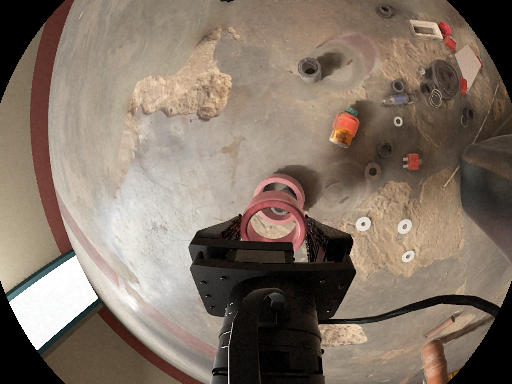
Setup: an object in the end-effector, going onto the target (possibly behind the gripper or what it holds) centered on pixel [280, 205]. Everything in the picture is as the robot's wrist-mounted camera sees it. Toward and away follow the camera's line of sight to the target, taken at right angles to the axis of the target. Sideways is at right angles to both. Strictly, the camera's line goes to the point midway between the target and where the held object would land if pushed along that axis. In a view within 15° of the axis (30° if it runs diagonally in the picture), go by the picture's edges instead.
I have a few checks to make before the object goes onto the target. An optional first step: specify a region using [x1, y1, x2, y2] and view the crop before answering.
[220, 180, 320, 280]
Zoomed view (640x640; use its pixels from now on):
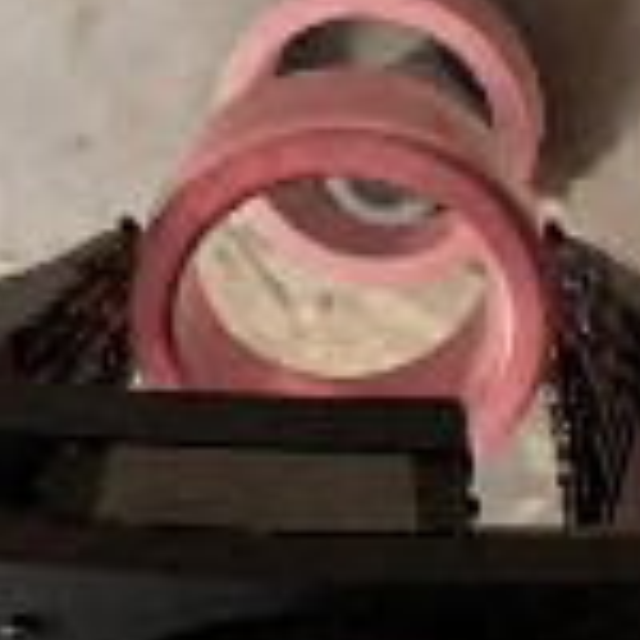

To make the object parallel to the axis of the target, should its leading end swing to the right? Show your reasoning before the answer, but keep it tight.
Leading end at [342, 249]
20 mm back along its center line: [342, 304]
If it were straight, that would be at [313, 303]
The difference has a component of 26.3 px to the right
At about 6.01 px/mm, that's 26.3 / 6.01 = 4.4 mm
Its rear end leans asin(4.4 / 20) = 13° that way, so its leading end points to the left
Final answer: yes

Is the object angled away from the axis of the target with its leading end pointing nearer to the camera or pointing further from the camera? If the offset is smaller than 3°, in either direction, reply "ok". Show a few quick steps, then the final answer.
Leading end at [342, 249]
20 mm back along its center line: [342, 304]
If it were straight, that would be at [313, 303]
The difference has a component of 11.1 px nearer to the camera
At about 5.04 px/mm, that's 11.1 / 5.04 = 2.2 mm
Its rear end leans asin(2.2 / 20) = 6° that way, so its leading end points further from the camera
Final answer: further

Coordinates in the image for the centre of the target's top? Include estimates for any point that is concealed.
[385, 166]

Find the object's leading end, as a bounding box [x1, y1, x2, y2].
[150, 65, 534, 408]

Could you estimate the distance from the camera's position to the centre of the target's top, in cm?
25.0 cm

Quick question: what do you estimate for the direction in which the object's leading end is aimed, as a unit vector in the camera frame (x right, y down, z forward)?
[0.09, -0.32, 0.94]

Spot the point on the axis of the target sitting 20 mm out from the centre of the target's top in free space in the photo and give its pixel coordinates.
[363, 205]

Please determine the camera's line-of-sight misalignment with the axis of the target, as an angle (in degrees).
26°

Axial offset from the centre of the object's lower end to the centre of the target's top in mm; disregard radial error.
Can't tell exactly from this far: about 30 to 56 mm. A closer look would settle it.

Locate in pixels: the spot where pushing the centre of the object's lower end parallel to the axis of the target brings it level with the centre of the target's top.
[387, 167]
